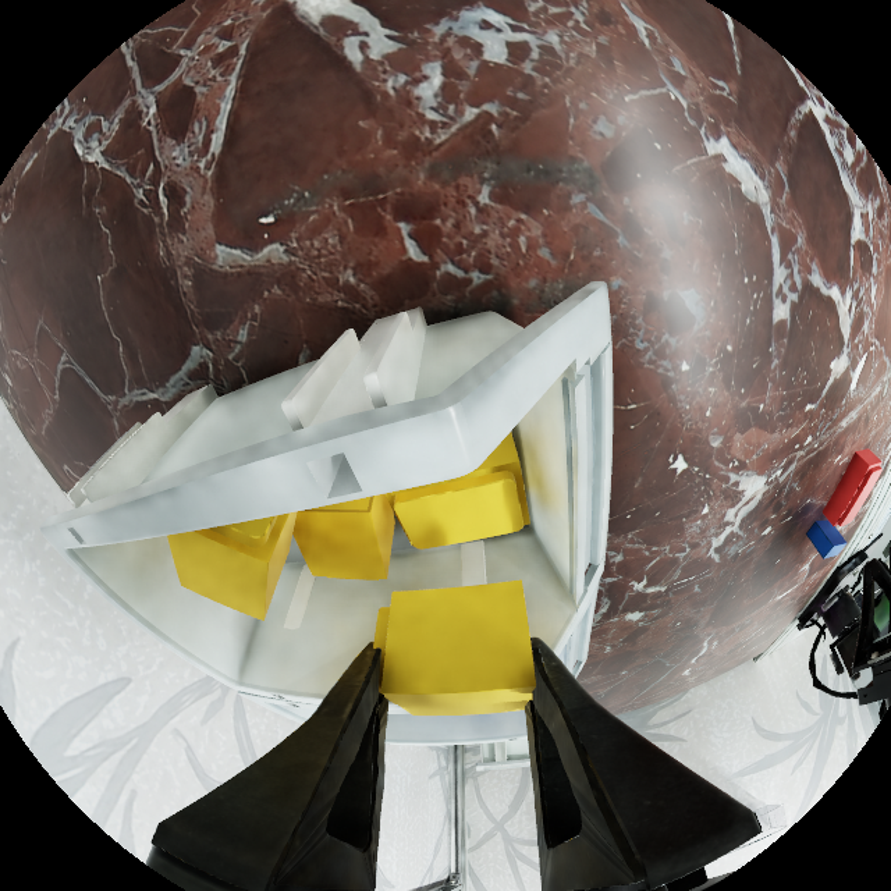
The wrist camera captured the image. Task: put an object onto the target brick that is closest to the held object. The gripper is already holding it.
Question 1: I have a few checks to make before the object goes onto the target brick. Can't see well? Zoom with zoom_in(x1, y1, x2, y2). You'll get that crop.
zoom_in(280, 420, 650, 790)
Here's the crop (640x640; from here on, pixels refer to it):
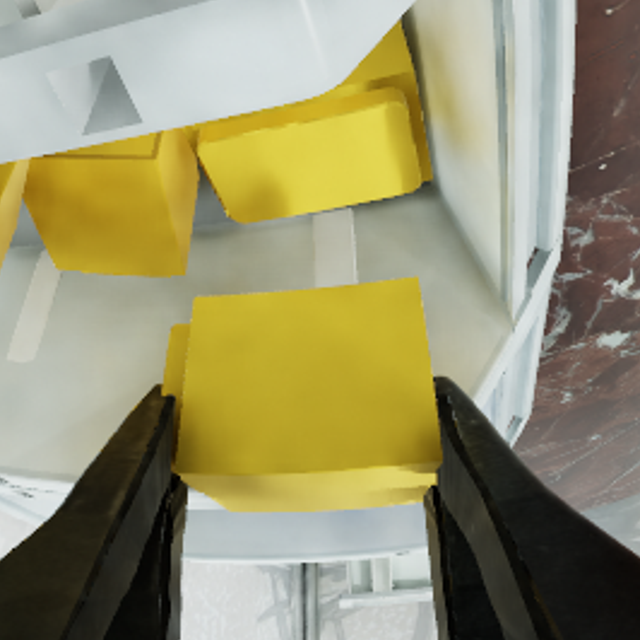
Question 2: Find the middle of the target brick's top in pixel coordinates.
(312, 170)
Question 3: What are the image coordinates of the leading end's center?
(316, 330)
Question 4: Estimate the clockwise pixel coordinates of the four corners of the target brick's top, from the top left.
(190, 144), (406, 98), (424, 191), (234, 227)
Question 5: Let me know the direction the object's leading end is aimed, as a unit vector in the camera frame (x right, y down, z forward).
[0.01, -0.59, 0.81]
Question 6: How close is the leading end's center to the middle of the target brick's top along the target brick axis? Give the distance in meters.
0.030 m
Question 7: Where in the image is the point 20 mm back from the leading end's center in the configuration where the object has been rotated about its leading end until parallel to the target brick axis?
(320, 429)
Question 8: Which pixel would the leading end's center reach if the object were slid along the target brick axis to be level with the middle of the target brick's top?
(312, 211)
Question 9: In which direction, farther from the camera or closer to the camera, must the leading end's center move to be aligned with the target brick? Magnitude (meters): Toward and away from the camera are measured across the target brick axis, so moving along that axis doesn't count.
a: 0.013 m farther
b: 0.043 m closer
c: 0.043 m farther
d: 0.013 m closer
d
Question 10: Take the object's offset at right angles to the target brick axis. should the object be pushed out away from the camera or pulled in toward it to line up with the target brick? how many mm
pulled in toward the camera, 13 mm
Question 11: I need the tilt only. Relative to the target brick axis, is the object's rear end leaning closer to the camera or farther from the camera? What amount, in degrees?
1° farther
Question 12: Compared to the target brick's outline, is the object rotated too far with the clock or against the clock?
with
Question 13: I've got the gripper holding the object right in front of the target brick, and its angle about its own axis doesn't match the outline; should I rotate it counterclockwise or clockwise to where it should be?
Rotate it 5° counterclockwise.
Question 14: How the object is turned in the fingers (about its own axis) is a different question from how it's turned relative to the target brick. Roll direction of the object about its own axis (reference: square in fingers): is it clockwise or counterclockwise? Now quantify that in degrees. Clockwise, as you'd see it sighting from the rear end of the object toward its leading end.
8° counterclockwise
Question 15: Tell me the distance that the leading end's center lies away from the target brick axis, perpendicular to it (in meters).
0.013
